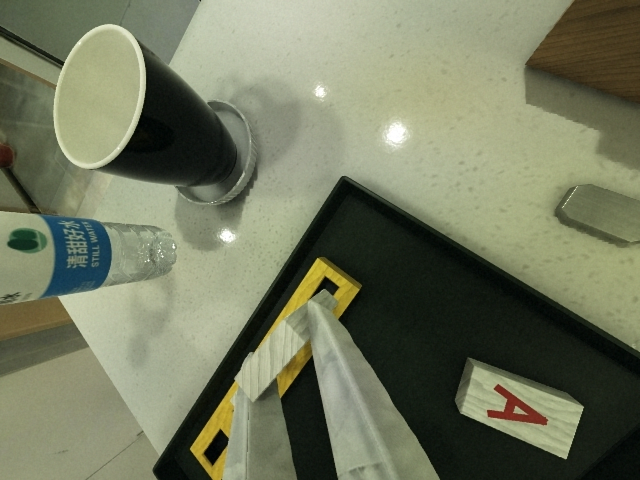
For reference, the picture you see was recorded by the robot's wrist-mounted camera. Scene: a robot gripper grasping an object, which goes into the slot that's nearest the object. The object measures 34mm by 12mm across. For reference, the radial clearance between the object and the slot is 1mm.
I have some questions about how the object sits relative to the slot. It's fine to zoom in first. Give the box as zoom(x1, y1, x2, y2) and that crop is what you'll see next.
zoom(260, 240, 390, 370)
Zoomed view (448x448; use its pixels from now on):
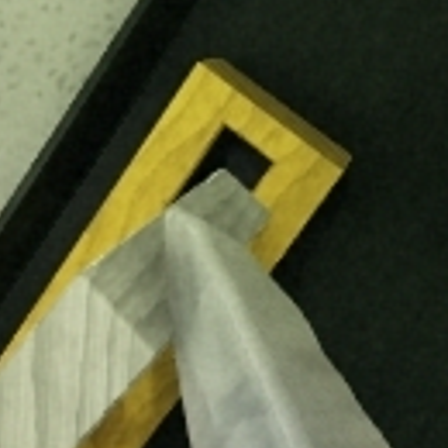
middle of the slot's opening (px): (204, 206)
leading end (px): (190, 256)
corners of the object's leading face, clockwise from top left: (223, 165), (273, 212), (158, 344), (112, 296)
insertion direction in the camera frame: [0.30, 0.02, 0.95]
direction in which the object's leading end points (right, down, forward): [0.30, 0.02, 0.95]
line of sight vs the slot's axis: 23°
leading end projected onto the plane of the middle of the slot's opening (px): (235, 211)
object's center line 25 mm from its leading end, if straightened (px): (136, 310)
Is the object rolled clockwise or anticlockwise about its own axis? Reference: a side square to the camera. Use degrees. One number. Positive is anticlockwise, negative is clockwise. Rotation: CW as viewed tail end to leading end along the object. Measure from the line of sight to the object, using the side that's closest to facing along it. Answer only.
4
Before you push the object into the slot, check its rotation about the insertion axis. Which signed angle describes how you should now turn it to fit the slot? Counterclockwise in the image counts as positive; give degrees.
+5°
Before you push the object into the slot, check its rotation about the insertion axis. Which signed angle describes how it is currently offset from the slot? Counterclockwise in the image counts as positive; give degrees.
-5°
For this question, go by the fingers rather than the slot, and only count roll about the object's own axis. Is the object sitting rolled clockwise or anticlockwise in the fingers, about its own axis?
anticlockwise
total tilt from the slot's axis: 0°
